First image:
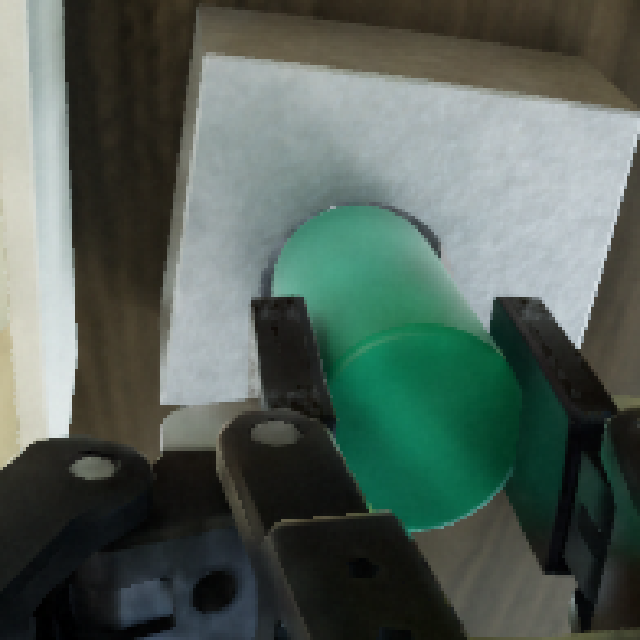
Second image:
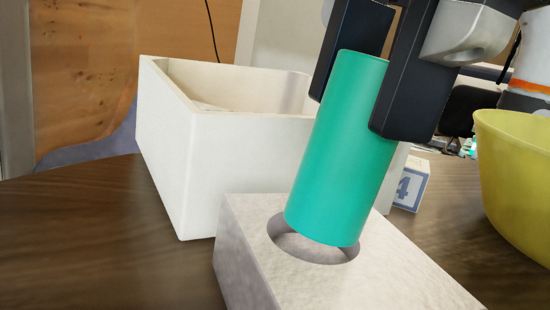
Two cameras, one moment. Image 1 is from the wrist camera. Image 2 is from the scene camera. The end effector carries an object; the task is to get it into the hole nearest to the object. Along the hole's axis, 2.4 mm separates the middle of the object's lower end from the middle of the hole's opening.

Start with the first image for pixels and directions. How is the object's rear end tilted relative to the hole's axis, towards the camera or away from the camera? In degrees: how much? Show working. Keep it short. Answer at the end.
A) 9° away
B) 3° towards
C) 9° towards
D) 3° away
If it were straight, the object would be seen about 28° from end-on
It's seen about 19° from end-on
Its rear end leans 28 - 19 = 9° towards the camera, so its leading end points away from the camera
So: C
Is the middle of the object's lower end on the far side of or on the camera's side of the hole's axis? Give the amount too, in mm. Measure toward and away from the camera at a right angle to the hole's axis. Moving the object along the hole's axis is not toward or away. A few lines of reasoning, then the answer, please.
The first image: leading end at (355, 285), hole at (357, 293)
The second image: leading end at (319, 226), hole at (313, 234)
Let g be the gap along the axis, d the offset away from the first image's camera, and s the offset to the right in the first image
s ≈ 0.2 mm
In the first image it looks -1.4 mm out along the axis: 0.47 g + 0.88 d = -1.4
In the second image it looks 3.3 mm out along the axis: 0.86 g - 0.44 d - 0.25 s = 3.3
Solving: g = 2.4 mm, d = -2.9 mm
So: camera's side, 2.9 mm
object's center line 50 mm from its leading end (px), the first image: (400, 401)
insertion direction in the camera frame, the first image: [-0.02, -0.49, 0.87]
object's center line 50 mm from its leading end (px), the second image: (369, 92)
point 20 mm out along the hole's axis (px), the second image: (326, 184)
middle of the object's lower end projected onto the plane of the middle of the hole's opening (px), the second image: (318, 232)
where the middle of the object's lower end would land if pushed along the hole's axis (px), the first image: (353, 278)
